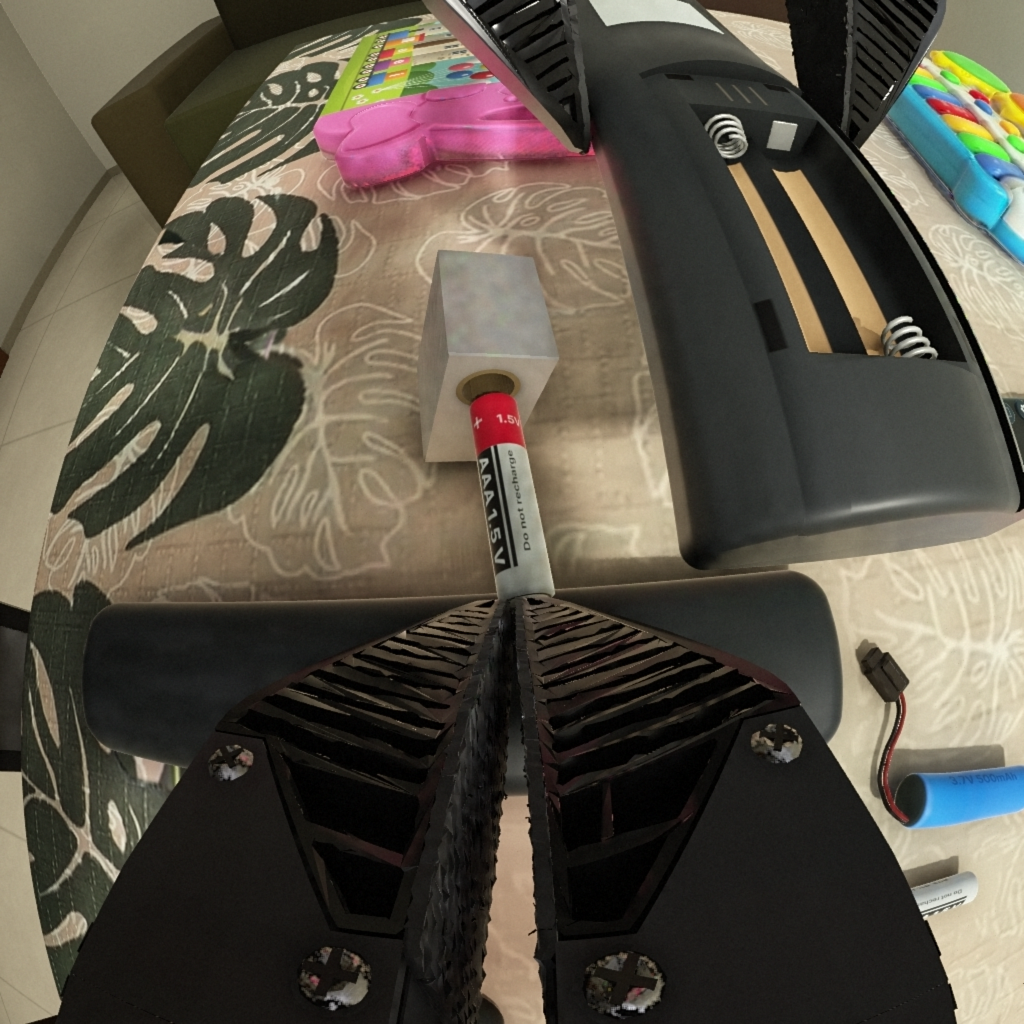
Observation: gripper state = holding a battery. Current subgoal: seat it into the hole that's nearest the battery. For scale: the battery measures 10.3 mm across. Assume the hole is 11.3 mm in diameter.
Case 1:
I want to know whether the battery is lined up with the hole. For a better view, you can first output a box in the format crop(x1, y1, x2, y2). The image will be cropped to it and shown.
crop(380, 320, 600, 540)
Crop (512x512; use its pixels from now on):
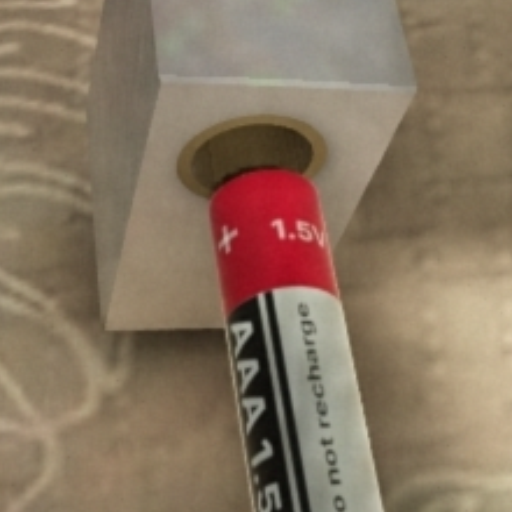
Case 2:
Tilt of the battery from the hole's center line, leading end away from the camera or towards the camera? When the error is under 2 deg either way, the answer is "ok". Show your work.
If it were straight, the battery would be seen about 57° from end-on
It's seen about 53° from end-on
Its rear end leans 57 - 53 = 4° towards the camera, so its leading end points away from the camera
Answer: Away
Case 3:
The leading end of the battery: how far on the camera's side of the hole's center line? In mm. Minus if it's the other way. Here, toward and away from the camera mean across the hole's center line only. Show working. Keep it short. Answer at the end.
Leading end at (261, 191), hole at (252, 161)
Gap along the axis ≈ 1.8 mm
Pushed straight in, it lands at (258, 175)
Its miss has a component of 14.9 px away from the camera
Scale that way ≈ 6.04 px/mm
Offset = 14.9 / 6.04 = 2.5 mm
Answer: -2.5
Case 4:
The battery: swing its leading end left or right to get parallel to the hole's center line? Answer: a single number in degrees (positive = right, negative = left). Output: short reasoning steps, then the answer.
Leading end at (261, 191)
30 mm back along its center line: (313, 485)
If it were straight, that would be at (308, 494)
The difference has a component of 6.0 px right
At about 12.22 px/mm, that's 6.0 / 12.22 = 0.5 mm
Its rear end leans asin(0.5 / 30) = 1° that way, so its leading end points left
Answer: 1
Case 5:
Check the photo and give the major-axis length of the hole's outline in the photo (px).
123 px
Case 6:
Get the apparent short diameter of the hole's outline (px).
70 px
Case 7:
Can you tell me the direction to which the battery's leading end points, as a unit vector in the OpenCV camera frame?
[-0.16, -0.90, 0.41]
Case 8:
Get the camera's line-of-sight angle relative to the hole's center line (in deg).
55 deg
